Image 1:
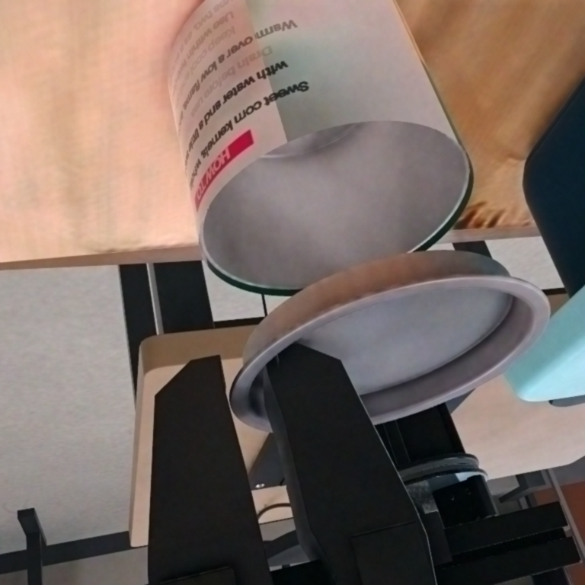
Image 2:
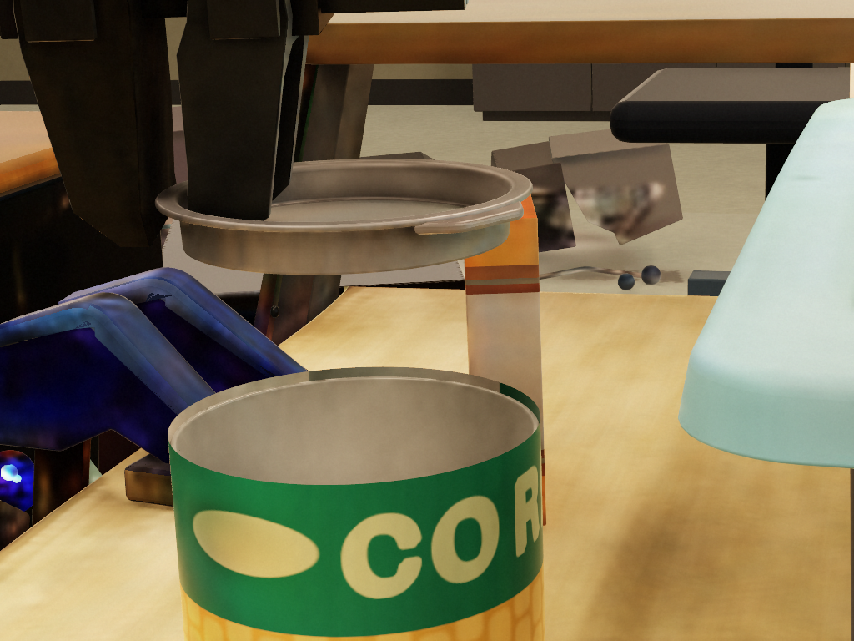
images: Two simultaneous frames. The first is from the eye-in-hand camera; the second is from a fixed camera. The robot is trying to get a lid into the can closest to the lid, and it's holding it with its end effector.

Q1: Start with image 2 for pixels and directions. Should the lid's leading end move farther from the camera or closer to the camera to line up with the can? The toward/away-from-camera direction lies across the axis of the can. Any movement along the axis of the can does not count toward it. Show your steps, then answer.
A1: Image 2: leading end at (345, 238), can at (355, 429)
Image 1: leading end at (376, 331), can at (335, 216)
Let g be the gap along the axis, d the offset away from image 2's camera, and s the offset to the right in image 2
s ≈ 0.0 mm
In image 2 it looks 33.2 mm out along the axis: 0.95 g + 0.32 d = 33.2
In image 1 it looks 25.0 mm out along the axis: 0.83 g - 0.55 d + 0.07 s = 25.0
Solving: g = 33.3 mm, d = 4.8 mm
Answer: Closer
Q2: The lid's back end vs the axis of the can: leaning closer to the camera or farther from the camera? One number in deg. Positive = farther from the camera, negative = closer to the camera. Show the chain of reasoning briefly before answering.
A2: If it were straight, the lid would be seen about 78° from end-on
It's seen about 79° from end-on
Its back end leans 79 - 78 = 1° farther from the camera, so its leading end points closer to the camera
Answer: 1
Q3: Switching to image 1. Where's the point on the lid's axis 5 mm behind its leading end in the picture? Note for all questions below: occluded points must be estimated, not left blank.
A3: (383, 353)
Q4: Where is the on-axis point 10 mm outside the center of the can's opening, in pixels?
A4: (347, 251)
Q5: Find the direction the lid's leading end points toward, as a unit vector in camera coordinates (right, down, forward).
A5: [-0.23, -0.84, 0.49]
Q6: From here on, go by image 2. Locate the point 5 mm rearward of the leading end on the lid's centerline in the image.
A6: (344, 210)
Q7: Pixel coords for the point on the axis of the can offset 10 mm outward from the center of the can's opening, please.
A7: (352, 375)
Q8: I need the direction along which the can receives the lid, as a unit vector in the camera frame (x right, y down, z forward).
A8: [0.04, 0.97, 0.26]
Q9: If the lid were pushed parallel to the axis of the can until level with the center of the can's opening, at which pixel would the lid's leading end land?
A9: (355, 421)
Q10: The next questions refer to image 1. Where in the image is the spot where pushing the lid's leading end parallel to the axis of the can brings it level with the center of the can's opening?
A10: (334, 203)
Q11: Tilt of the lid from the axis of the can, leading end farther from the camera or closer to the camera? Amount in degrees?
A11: 1° farther
